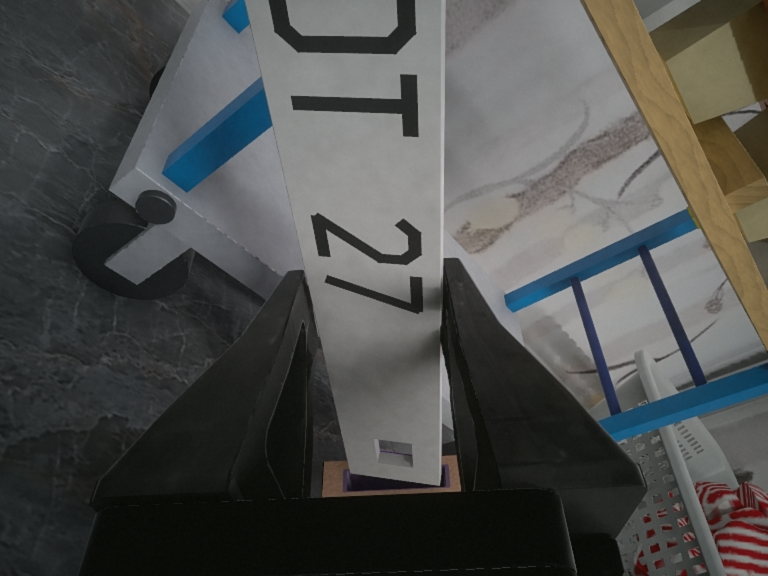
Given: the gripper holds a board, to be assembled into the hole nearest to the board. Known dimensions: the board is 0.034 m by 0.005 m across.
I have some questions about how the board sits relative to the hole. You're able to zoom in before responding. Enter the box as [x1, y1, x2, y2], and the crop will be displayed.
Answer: [260, 270, 550, 560]
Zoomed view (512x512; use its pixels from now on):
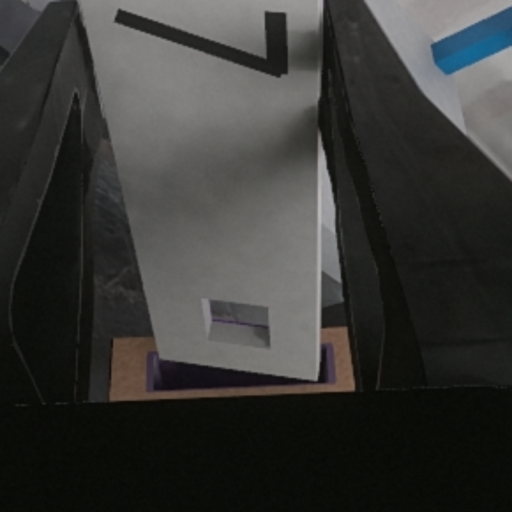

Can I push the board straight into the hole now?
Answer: No. Turn the board 11° anticlockwise, as seen from its rear end. Then slide it straight in.

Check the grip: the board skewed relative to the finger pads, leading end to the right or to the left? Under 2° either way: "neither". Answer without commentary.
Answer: neither

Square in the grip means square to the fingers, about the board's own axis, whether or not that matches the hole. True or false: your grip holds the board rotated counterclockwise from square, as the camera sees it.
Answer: False

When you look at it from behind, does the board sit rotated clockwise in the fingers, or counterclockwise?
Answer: clockwise

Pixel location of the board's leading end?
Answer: (239, 359)

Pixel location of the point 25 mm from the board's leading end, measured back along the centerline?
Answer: (232, 299)

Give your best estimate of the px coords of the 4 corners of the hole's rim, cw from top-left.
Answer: (153, 352), (325, 344), (329, 382), (152, 390)

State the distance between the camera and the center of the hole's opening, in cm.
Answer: 24.0 cm

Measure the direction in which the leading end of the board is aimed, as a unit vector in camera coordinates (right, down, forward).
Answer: [0.06, 0.69, 0.72]

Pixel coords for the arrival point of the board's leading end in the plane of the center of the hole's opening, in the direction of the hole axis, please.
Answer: (240, 368)
